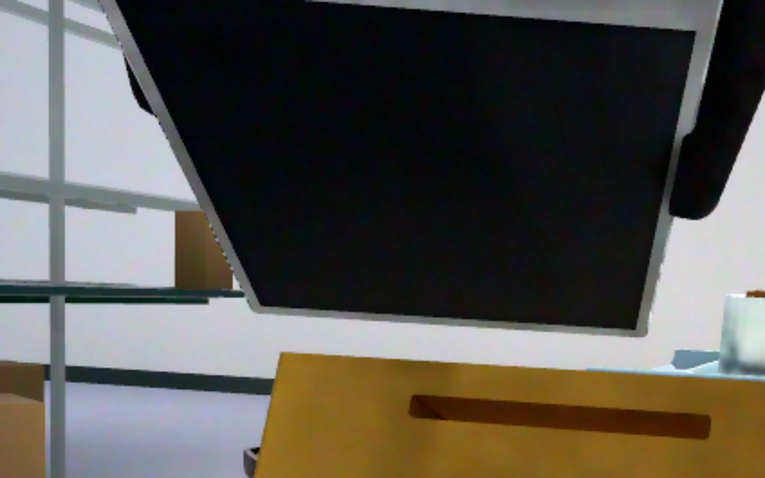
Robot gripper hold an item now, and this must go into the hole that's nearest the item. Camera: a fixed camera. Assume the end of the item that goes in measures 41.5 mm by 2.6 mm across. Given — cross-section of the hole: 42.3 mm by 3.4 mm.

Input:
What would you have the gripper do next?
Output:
Tilt the item's tail end 17° left and 4° down in the image, pivoting on its leading end. Turn it 6° clockwise, as seen from its tail end. Then push it straight in.
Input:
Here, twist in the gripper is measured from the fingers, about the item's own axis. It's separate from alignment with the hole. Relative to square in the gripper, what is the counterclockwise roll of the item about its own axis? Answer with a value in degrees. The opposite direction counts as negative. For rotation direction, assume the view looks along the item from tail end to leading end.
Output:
8
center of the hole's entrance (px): (554, 416)
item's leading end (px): (452, 317)
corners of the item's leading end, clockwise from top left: (256, 295), (647, 319), (646, 339), (253, 316)
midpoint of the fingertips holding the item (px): (436, 170)
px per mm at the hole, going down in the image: 7.2
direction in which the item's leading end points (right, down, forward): [-0.07, 0.34, 0.94]
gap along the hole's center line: 37 mm
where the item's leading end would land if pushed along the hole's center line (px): (553, 415)
